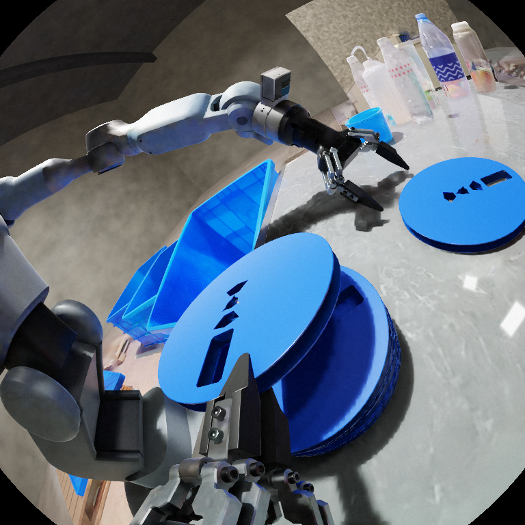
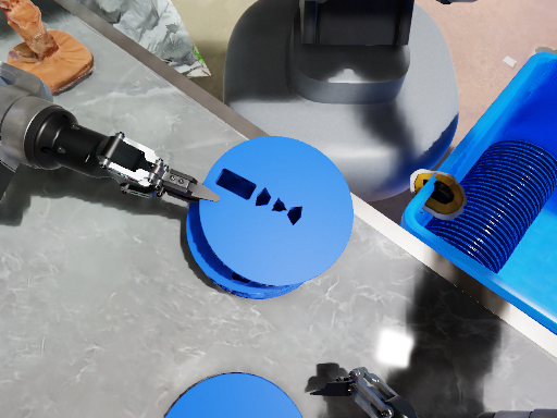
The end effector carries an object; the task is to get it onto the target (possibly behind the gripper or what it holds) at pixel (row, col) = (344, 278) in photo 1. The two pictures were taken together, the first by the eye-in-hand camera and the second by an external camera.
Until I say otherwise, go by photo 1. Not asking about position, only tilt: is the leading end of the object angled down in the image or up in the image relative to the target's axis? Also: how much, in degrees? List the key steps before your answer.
Leading end at [240, 312]
10 mm back along its center line: [233, 304]
If it were straight, that would be at [232, 305]
The difference has a component of 1.1 px up in the image
At about 1.23 px/mm, that's 1.1 / 1.23 = 0.9 mm
Its back end leans asin(0.9 / 10) = 5° that way, so its leading end points down in the image
Final answer: Down, 5°
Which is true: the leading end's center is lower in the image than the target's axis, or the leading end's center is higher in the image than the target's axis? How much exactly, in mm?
Higher, 1.1 mm
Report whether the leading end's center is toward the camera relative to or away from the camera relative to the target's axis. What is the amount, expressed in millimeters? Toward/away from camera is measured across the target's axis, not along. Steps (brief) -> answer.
Photo 1: leading end at [240, 312], target at [278, 344]
Photo 2: leading end at [277, 209], target at [257, 221]
Let g be the gap along the axis, d the offset away from photo 1's camera, and s the offset downward in photo 1
s ≈ -1.1 mm
In photo 1 it looks 41.0 mm out along the axis: 0.7 g + 0.71 d = 41.0
In photo 2 it looks 25.0 mm across the axis (right is positive): 1.0 d - 0.07 s = 25.0
Solving: g = 33.3 mm, d = 24.9 mm
Final answer: Away, 24.9 mm
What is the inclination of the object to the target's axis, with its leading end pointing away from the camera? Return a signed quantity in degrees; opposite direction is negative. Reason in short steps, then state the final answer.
If it were straight, the object would be seen about 57° from end-on
It's seen about 64° from end-on
Its back end leans 64 - 57 = 7° away from the camera, so its leading end points toward the camera
Final answer: -7
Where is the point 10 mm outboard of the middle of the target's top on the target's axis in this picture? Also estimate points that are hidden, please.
[271, 339]
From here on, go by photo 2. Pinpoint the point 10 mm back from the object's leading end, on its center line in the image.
[278, 206]
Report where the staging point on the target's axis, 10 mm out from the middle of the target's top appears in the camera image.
[257, 218]
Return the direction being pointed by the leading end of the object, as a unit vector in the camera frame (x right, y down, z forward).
[-0.15, 0.28, 0.95]
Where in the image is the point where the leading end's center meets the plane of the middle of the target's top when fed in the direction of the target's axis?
[277, 218]
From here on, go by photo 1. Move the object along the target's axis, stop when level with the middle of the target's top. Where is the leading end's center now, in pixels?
[264, 331]
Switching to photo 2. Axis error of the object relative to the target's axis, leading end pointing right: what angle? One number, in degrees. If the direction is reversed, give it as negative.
-8
